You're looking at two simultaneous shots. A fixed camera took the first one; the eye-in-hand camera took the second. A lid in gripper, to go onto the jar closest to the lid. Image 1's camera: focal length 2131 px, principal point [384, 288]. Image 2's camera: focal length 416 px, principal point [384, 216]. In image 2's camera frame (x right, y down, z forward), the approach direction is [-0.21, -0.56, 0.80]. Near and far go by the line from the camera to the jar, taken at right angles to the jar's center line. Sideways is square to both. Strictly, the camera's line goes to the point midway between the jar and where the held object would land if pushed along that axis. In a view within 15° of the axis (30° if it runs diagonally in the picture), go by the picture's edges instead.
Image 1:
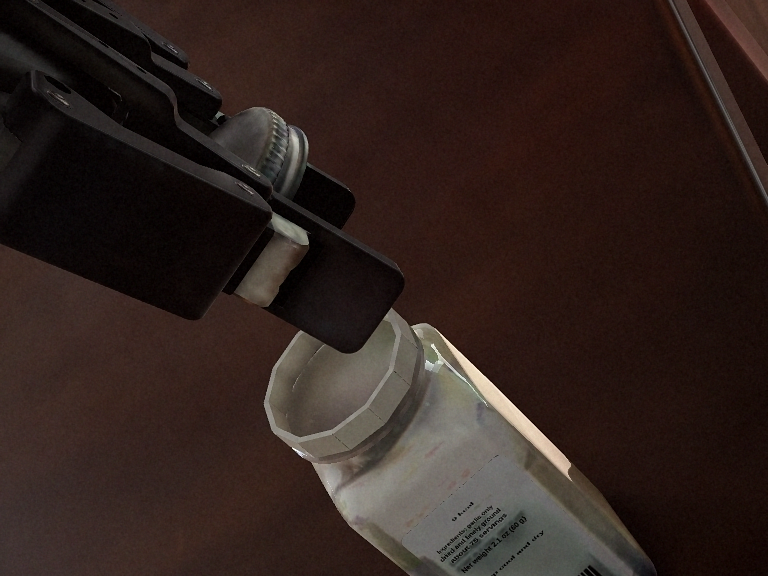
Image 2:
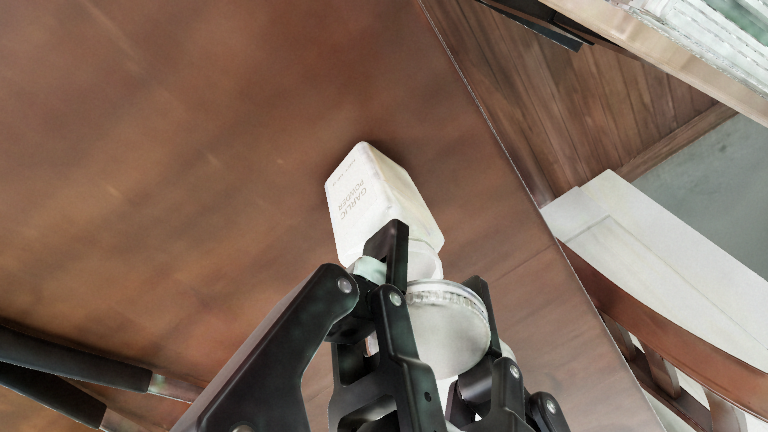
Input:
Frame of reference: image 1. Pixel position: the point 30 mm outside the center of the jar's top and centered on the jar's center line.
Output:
[248, 295]

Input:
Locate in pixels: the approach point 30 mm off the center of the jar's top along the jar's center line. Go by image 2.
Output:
[422, 330]

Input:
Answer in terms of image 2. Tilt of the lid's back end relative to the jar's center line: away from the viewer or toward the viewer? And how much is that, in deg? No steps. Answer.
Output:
5 degrees toward

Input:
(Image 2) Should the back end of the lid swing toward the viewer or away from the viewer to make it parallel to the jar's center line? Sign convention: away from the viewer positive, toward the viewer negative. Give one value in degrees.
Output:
+5

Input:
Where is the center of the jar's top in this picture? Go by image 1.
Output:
[331, 368]

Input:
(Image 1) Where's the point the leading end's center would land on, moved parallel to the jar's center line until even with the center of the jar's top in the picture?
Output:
[347, 310]

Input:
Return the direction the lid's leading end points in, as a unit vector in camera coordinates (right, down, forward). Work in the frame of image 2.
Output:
[-0.01, -0.54, 0.84]

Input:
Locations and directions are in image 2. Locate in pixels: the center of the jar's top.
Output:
[404, 280]

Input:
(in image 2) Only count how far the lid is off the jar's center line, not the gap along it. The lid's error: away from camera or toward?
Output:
Toward the camera.

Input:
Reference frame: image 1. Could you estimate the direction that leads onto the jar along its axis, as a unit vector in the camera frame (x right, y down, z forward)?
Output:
[0.58, 0.56, 0.59]

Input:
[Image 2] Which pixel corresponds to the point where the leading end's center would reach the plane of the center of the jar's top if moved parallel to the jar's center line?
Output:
[400, 255]

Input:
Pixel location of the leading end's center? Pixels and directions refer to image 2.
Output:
[426, 323]

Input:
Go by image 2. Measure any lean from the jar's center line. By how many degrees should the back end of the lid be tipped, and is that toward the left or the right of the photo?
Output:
11°, toward the right.

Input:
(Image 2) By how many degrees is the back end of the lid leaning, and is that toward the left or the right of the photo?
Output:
11°, toward the left.

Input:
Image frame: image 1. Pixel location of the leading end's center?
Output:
[240, 211]

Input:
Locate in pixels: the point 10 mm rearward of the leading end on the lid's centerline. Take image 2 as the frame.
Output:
[429, 345]

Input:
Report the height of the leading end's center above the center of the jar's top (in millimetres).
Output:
39.4
